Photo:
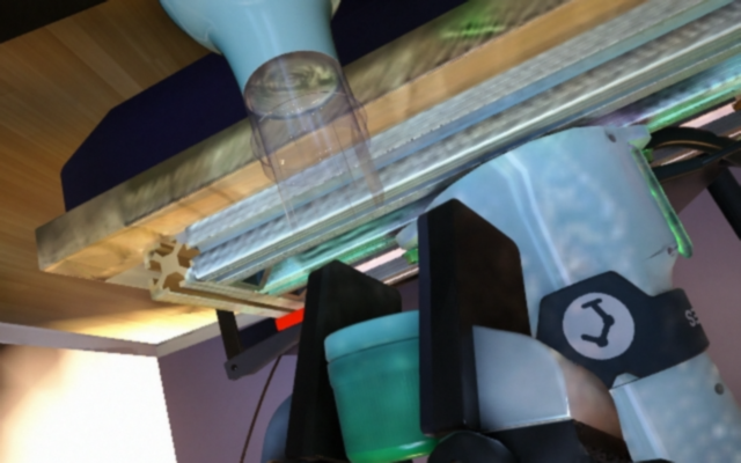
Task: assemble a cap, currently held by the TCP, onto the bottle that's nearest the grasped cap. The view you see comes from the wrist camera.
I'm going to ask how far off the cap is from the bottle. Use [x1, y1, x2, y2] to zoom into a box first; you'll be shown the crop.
[160, 73, 550, 463]
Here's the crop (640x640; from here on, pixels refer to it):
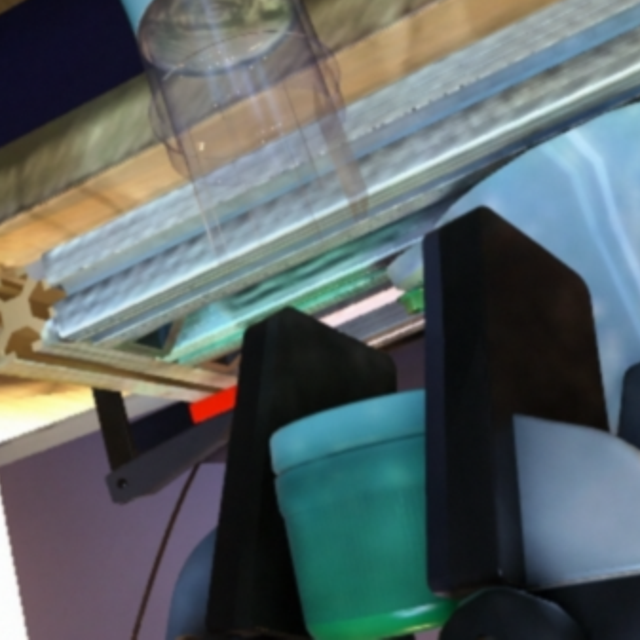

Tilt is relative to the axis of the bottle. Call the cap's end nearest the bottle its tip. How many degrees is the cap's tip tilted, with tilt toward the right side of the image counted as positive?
8°

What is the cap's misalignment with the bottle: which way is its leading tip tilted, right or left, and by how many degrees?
Right, 8 degrees

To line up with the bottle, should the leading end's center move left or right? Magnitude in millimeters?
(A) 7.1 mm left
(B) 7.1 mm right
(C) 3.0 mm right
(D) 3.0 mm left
D

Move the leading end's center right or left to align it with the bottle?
left

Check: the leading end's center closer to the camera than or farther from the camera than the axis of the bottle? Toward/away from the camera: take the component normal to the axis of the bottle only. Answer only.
closer

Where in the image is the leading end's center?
(385, 415)

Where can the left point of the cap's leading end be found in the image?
(270, 440)

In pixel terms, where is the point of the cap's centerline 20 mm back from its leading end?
(428, 612)

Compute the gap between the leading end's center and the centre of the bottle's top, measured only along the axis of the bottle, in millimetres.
25.0 mm

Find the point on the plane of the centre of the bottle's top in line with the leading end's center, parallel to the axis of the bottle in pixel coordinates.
(314, 215)
